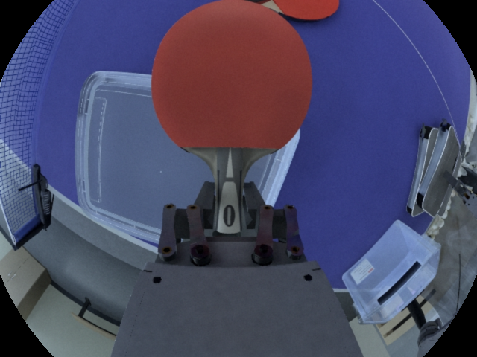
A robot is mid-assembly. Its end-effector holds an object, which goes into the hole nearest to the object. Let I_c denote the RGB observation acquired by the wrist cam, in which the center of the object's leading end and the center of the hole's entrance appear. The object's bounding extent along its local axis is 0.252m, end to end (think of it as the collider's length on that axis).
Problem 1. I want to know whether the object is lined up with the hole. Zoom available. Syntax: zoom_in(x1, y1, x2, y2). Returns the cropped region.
zoom_in(160, 150, 300, 290)
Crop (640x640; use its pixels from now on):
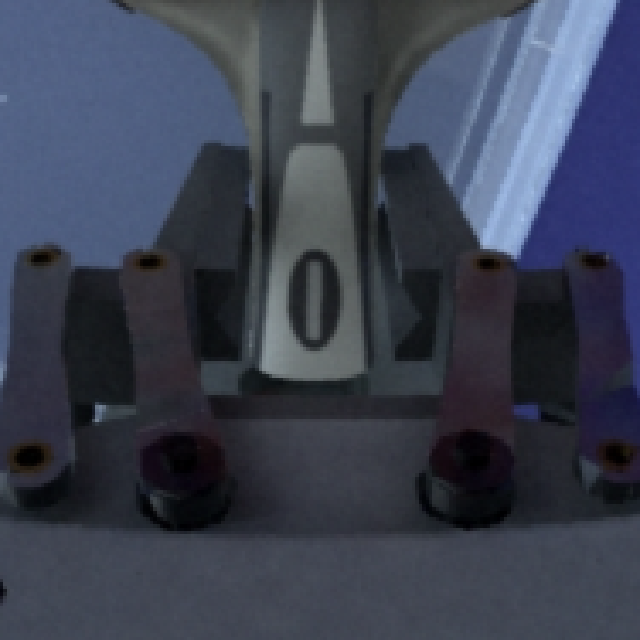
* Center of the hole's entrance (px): (304, 384)
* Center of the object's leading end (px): (313, 353)
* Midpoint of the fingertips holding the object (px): (314, 188)
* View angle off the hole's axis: 52°
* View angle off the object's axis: 51°
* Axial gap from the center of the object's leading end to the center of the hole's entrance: 9.5 mm
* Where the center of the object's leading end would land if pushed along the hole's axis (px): (313, 381)
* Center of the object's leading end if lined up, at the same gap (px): (303, 356)
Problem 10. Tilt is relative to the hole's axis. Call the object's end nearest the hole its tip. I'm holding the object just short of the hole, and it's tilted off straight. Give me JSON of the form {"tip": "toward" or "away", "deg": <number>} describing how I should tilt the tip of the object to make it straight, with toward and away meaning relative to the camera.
{"tip": "toward", "deg": 4}
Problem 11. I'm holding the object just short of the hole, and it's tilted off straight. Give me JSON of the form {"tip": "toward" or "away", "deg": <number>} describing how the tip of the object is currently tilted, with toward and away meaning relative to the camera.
{"tip": "away", "deg": 4}
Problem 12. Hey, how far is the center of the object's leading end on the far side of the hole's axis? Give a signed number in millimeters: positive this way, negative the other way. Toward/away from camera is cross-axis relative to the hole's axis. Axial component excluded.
1.5
